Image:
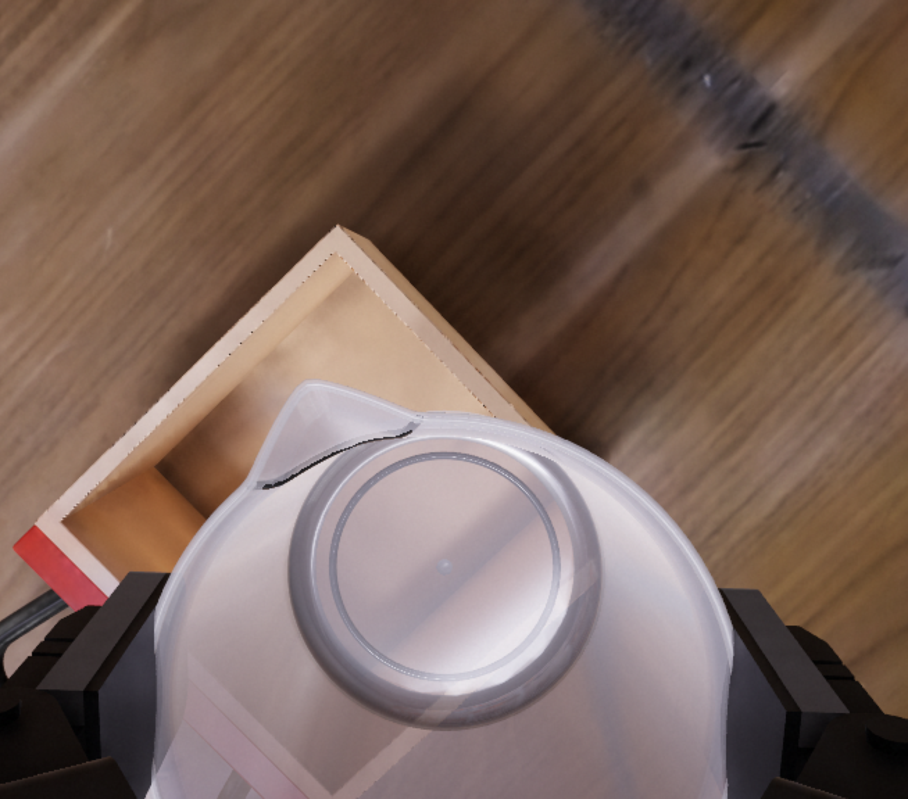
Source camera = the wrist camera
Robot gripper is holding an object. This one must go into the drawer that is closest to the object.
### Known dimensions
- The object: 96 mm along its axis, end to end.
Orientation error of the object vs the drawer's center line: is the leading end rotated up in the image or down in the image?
down
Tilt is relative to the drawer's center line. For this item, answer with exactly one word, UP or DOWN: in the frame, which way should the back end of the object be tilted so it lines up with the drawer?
DOWN
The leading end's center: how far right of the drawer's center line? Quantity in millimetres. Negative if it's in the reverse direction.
+29.5
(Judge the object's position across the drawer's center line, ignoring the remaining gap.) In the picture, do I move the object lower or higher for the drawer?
Move it lower in the picture.
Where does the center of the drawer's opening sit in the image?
(333,530)
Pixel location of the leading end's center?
(444,566)
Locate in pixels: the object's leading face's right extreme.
(585,567)
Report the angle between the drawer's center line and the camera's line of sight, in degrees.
15
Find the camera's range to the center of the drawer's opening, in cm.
28.1 cm
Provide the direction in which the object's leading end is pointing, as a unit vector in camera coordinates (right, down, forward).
[0.03, -0.04, 1.00]
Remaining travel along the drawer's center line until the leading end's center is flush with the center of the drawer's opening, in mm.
Unclear from nearly end-on: probably 28 to 57 mm. A look from the side would help.
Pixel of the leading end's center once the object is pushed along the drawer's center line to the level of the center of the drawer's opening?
(447,517)
